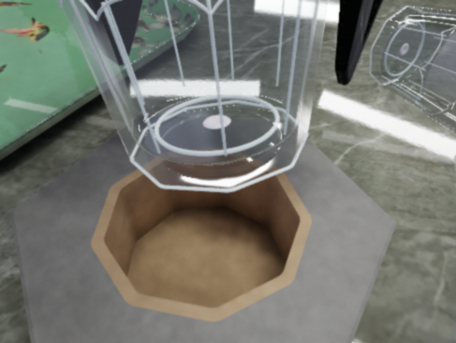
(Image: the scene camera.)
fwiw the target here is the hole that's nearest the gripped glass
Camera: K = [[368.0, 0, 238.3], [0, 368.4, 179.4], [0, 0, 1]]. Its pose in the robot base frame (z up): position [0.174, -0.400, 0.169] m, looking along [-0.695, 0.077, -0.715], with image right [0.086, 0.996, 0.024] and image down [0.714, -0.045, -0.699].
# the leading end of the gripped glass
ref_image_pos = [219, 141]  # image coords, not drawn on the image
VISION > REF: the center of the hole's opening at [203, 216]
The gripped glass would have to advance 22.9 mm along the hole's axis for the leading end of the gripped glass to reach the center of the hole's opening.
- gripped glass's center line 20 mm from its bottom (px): [212, 89]
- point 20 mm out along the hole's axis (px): [201, 179]
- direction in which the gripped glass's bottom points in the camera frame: [0.08, 0.81, 0.59]
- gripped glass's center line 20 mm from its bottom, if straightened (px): [218, 93]
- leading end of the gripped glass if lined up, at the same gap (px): [200, 173]
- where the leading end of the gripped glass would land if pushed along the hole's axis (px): [220, 184]
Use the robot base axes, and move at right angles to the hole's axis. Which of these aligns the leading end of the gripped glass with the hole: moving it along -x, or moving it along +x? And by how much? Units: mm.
16 mm +x
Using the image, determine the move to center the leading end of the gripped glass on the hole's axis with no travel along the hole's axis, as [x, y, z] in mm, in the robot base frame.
[15.9, -7.0, 0.0]
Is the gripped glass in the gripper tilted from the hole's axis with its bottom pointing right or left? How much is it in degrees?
5 degrees right
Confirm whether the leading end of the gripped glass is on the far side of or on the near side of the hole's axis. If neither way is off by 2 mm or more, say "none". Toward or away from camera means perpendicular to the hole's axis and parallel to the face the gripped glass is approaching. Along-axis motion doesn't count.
far side
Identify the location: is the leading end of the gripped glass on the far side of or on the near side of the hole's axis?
far side
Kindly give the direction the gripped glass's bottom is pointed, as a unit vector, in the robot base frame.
[0.18, 0.09, -0.98]
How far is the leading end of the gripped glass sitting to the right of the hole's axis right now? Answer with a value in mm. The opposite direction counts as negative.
7
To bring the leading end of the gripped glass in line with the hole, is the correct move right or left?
left
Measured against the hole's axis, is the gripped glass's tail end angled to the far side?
yes
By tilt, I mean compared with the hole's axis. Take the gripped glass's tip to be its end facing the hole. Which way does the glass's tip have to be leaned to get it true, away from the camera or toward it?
Away
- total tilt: 11 degrees
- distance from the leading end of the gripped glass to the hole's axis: 17 mm
